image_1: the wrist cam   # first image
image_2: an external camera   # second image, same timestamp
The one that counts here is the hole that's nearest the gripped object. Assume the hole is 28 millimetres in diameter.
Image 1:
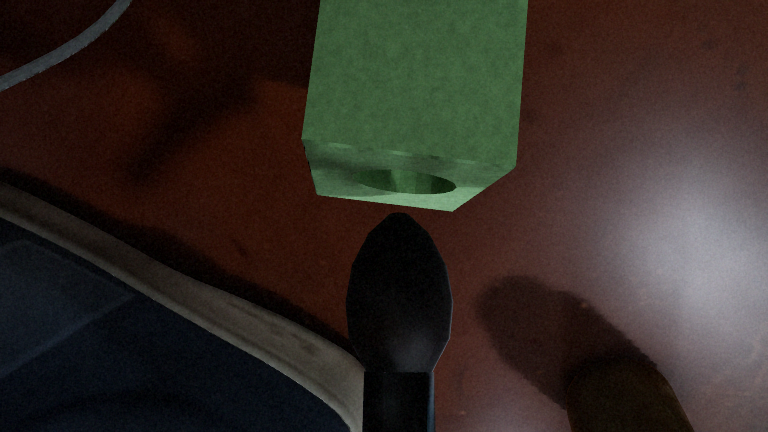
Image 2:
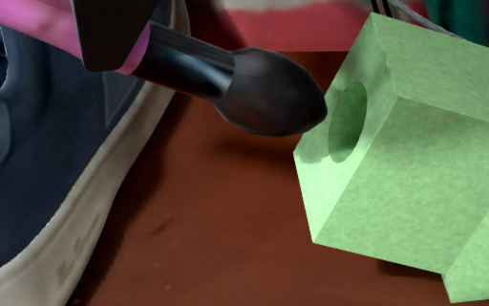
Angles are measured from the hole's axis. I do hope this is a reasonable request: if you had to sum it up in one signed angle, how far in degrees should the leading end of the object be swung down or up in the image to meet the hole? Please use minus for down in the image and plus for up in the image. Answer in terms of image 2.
+3.9°
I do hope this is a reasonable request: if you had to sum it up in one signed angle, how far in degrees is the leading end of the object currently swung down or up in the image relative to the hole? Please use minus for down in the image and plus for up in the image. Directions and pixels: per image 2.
-3.9°
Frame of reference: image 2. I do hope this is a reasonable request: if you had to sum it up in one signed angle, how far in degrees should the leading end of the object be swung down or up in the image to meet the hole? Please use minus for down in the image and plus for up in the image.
+3.9°
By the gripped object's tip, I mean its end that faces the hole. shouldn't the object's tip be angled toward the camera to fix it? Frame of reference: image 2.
yes
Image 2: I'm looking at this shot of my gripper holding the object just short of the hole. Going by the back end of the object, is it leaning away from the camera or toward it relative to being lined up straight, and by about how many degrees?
Toward the camera, 8.7°
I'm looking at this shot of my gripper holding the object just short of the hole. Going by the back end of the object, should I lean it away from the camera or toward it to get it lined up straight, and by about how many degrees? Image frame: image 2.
Away from the camera, 8.7°
